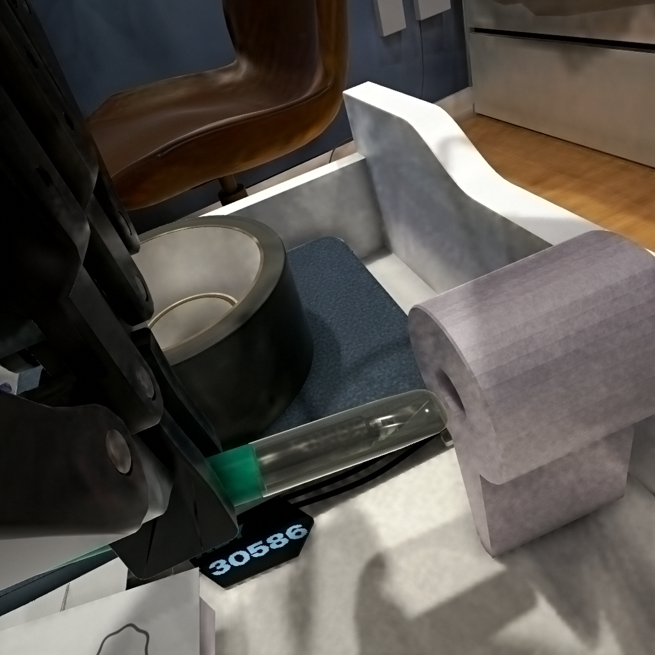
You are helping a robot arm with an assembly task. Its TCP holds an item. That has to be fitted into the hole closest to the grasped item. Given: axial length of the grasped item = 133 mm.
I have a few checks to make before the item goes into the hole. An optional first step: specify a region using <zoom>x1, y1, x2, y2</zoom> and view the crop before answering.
<zoom>240, 270, 530, 560</zoom>
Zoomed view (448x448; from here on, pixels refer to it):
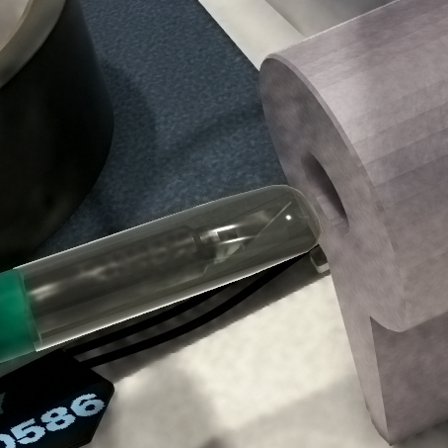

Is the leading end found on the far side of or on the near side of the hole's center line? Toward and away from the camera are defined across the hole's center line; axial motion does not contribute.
Near side

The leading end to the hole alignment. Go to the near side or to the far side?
Far side

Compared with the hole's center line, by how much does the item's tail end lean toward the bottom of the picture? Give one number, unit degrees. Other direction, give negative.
-5

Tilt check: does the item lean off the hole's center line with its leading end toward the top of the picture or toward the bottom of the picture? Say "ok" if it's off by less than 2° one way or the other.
Down

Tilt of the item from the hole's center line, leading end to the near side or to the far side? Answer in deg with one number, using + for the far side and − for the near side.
6

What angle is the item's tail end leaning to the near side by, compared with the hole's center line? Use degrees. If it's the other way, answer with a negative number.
6
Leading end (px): (311, 209)
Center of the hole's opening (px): (323, 191)
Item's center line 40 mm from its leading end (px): (60, 296)
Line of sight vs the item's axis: 71°
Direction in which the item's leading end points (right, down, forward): [0.94, -0.29, 0.16]
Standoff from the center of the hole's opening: 3.8 mm
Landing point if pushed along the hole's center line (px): (333, 199)
